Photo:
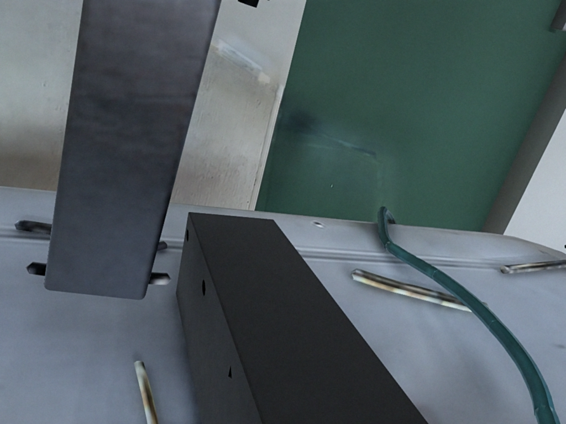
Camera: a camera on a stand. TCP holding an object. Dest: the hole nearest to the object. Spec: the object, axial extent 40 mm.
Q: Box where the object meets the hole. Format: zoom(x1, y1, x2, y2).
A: zoom(120, 240, 220, 340)
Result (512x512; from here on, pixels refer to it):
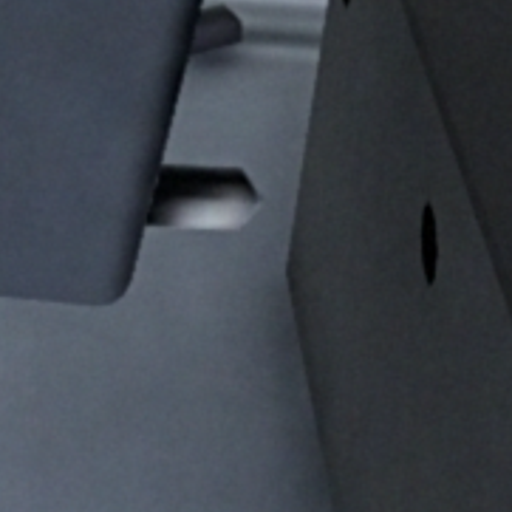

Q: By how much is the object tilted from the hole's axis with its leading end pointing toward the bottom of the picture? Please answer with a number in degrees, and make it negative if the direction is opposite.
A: 2

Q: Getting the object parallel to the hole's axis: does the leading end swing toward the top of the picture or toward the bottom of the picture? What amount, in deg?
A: up, 2 degrees

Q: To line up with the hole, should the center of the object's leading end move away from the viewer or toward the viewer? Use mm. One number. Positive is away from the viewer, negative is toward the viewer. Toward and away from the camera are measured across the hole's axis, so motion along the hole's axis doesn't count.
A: -3.5

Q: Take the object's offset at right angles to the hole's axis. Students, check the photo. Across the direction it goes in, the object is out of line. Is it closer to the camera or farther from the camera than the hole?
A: Farther

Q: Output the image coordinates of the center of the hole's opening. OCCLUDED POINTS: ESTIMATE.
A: (429, 243)

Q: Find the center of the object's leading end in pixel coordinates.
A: (265, 201)

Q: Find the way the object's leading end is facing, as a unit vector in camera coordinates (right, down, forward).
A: [0.93, 0.13, 0.35]

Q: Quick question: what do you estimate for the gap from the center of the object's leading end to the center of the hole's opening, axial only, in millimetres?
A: 9.2 mm

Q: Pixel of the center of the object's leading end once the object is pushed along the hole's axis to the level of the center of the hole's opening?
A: (419, 207)
